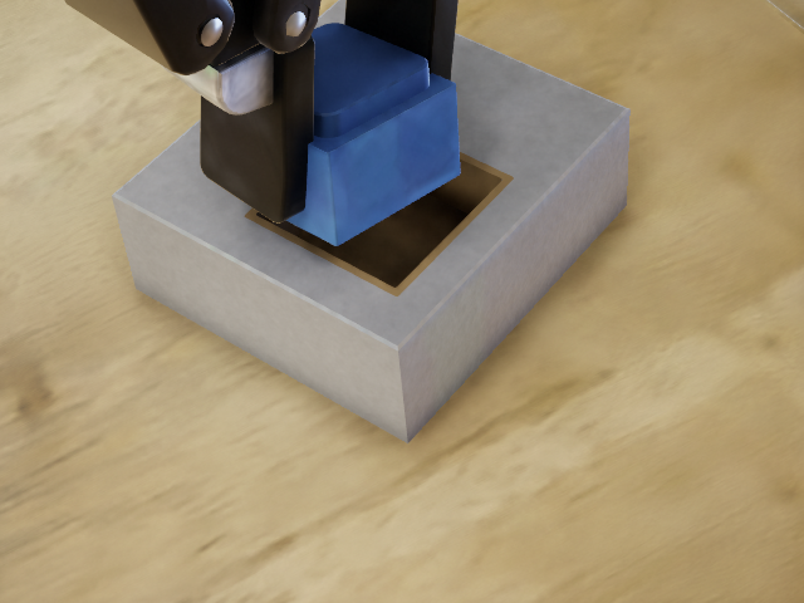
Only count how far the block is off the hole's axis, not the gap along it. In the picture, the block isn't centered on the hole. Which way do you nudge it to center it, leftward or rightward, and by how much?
Rightward, 7 mm
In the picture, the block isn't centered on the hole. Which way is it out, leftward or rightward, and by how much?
Leftward, 7 mm
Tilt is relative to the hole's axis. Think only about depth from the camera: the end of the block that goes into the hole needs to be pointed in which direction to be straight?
Away from the camera
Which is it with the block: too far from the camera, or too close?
Too close to the camera, 1 mm.
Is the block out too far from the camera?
No
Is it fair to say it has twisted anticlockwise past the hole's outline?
No
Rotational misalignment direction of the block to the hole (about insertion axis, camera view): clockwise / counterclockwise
clockwise
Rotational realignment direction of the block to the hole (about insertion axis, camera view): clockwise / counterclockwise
counterclockwise
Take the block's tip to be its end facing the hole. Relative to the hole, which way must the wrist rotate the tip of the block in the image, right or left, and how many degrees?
Right, 2 degrees
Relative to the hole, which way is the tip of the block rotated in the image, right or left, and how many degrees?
Left, 2 degrees
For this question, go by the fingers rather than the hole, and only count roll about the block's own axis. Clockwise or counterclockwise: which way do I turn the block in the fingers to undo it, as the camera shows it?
counterclockwise
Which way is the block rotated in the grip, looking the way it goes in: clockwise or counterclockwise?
clockwise
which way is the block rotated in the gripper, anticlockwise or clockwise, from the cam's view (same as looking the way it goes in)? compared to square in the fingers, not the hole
clockwise
